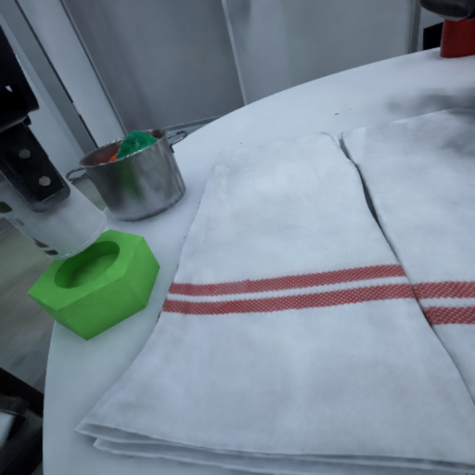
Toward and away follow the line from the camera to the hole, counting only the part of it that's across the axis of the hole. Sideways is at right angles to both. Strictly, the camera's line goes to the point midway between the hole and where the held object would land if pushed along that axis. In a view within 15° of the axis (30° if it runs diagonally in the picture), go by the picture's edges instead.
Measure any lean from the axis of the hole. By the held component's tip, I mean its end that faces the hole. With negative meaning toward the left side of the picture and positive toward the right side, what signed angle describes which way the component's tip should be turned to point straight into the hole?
-8°
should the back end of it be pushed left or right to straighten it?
right
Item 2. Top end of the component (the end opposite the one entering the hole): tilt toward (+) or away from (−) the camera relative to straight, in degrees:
3°
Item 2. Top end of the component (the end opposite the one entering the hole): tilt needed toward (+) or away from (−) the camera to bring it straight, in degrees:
-3°
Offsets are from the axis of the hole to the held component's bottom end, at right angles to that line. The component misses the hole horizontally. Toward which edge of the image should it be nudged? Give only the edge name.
left
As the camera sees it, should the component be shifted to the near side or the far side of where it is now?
the near side
